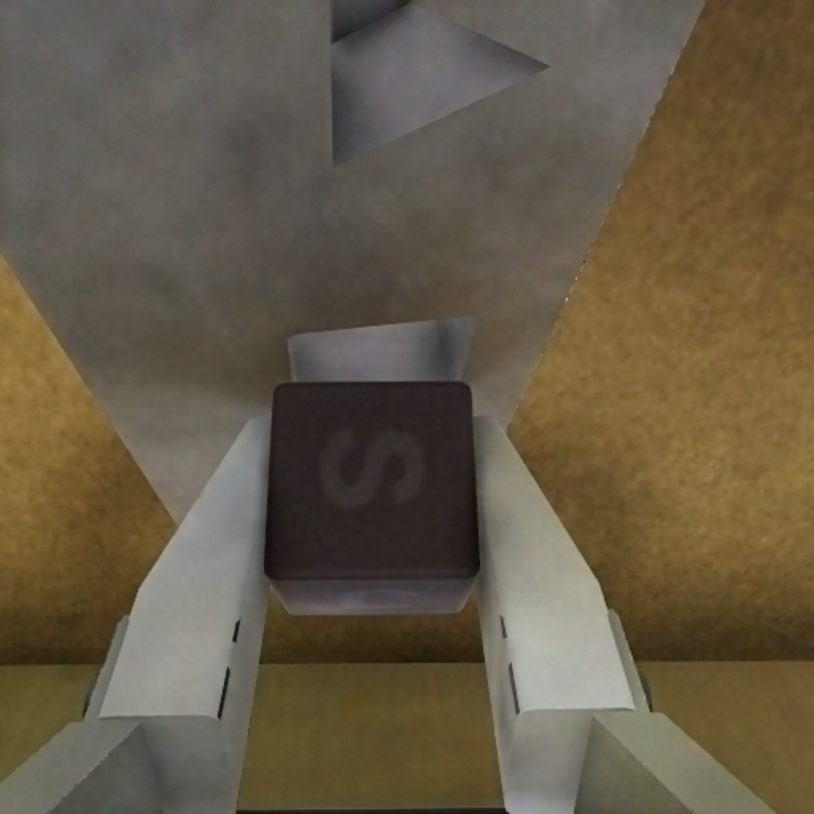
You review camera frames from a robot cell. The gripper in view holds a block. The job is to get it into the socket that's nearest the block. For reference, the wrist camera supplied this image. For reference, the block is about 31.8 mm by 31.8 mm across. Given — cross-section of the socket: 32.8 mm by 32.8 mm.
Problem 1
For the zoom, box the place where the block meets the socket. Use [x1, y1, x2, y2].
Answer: [120, 170, 550, 600]
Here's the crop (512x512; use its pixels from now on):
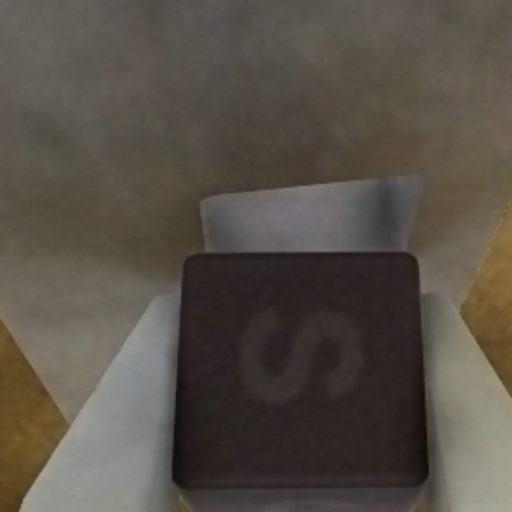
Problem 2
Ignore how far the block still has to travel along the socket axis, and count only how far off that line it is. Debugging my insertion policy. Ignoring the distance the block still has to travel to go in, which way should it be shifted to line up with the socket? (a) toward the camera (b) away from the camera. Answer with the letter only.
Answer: b
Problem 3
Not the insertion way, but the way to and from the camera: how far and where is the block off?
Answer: 5 mm too close to the camera
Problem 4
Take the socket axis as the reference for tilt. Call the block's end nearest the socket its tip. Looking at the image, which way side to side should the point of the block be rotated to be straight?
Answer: Left
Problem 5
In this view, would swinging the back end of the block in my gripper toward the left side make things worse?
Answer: Yes
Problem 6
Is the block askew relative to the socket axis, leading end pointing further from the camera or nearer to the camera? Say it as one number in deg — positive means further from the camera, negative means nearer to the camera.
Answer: 1
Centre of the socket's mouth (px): [310, 236]
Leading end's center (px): [302, 293]
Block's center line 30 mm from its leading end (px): [302, 498]
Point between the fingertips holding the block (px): [302, 339]
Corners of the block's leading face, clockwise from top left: [182, 246], [419, 246], [401, 331], [206, 332]
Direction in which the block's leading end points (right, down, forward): [-0.01, -0.91, 0.40]
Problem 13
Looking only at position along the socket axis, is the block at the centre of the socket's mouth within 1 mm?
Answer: No
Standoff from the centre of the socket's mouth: 11 mm
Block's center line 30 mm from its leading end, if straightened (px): [333, 496]
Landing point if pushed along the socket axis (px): [292, 224]
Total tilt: 8 degrees
